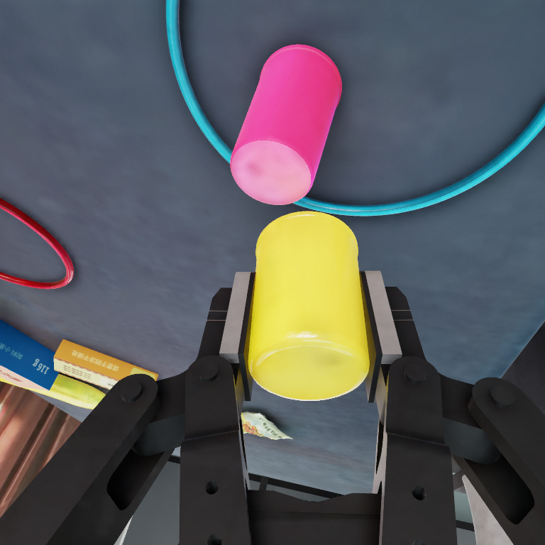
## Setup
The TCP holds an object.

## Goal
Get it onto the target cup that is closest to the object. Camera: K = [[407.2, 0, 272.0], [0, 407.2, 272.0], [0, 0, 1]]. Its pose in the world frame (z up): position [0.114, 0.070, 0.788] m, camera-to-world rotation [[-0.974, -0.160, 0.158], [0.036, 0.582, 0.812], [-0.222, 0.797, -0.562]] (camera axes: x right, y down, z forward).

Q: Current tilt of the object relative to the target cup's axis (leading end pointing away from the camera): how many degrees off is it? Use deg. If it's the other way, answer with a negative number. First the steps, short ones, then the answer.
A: If it were straight, the object would be seen about 52° from end-on
It's seen about 42° from end-on
Its rear end leans 52 - 42 = 10° toward the camera, so its leading end points away from the camera
Answer: 10
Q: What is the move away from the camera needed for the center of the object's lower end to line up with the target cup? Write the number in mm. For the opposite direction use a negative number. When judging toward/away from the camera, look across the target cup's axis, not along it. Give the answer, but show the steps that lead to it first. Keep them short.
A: Leading end at [306, 251], target cup at [270, 176]
Gap along the axis ≈ 6.3 mm
Pushed straight on, it lands at [309, 238]
Its miss has a component of 49.2 px away from the camera
Scale that way ≈ 1.97 px/mm
Offset = 49.2 / 1.97 = 25.0 mm
Answer: -25.0
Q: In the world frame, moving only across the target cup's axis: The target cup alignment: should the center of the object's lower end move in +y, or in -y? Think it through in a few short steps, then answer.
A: Move right ≈ -19.1 mm, along [-0.98, 0.19, 0.00]
Move away from the camera ≈ -25.0 mm, along [0.19, 0.98, 0.00]
y: -19.1 × 0.19 + -25.0 × 0.98 = -28.1 mm
Answer: -y
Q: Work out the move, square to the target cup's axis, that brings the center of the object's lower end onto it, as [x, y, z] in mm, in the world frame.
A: [14.1, -28.1, 0.0]
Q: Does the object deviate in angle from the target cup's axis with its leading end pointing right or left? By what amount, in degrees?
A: Left, 8°
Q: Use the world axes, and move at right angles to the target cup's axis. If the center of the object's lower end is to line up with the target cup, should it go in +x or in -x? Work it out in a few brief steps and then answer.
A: Move right ≈ -19.1 mm, along [-0.98, 0.19, 0.00]
Move away from the camera ≈ -25.0 mm, along [0.19, 0.98, 0.00]
x: -19.1 × -0.98 + -25.0 × 0.19 = 14.0 mm
Answer: +x
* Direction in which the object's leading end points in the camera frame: [0.05, -0.71, 0.70]
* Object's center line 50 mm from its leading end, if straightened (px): [277, 379]
